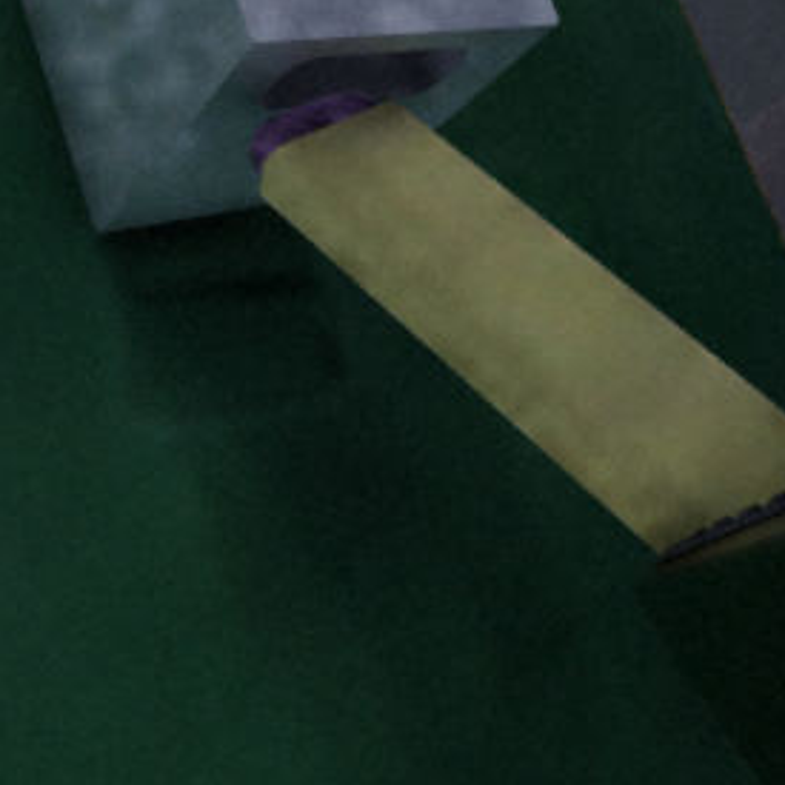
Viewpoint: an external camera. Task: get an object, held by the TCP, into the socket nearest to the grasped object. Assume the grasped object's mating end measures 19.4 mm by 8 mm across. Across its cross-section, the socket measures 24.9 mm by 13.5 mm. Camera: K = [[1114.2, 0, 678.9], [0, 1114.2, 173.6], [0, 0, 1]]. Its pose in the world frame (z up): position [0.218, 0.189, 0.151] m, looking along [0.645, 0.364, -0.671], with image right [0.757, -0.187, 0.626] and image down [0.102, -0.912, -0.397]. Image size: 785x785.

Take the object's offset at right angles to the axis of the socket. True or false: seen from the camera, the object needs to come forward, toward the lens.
False
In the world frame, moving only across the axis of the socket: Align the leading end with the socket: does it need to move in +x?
Yes
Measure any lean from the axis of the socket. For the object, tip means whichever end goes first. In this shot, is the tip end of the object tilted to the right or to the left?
It's tilted to the left.
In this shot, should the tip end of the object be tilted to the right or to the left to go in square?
It should be tilted to the right.
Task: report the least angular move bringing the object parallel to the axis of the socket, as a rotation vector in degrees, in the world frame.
[27, 8, -12]
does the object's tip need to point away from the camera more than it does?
no
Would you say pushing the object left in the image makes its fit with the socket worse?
Yes
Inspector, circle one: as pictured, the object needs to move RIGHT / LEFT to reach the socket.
Right
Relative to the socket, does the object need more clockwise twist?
Yes.
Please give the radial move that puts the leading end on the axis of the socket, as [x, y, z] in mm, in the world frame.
[8.5, 2.4, 3.0]
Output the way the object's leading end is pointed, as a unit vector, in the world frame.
[-0.43, 0.78, -0.47]
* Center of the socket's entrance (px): (368, 78)
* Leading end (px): (298, 120)
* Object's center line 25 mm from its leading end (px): (449, 247)
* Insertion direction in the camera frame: [-0.39, -0.91, 0.18]
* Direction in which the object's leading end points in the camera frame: [-0.76, -0.57, 0.32]
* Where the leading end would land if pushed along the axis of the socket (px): (290, 96)
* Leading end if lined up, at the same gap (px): (377, 101)
